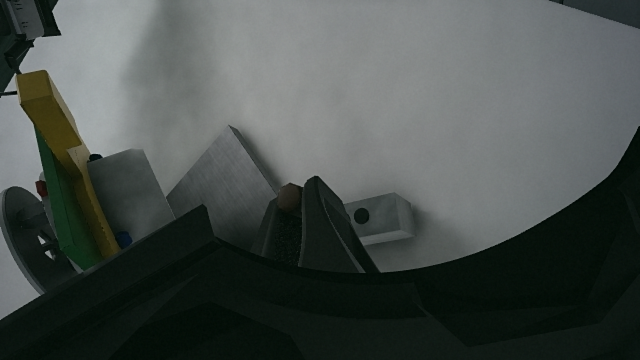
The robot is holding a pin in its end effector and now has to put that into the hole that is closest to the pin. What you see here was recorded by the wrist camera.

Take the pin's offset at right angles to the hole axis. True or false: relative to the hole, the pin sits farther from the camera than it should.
True

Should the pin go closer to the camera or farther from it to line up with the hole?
Closer

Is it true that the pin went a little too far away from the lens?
Yes

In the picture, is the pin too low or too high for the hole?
It's too low in the picture.

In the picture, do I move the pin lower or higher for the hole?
Move it higher in the picture.

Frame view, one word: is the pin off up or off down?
down
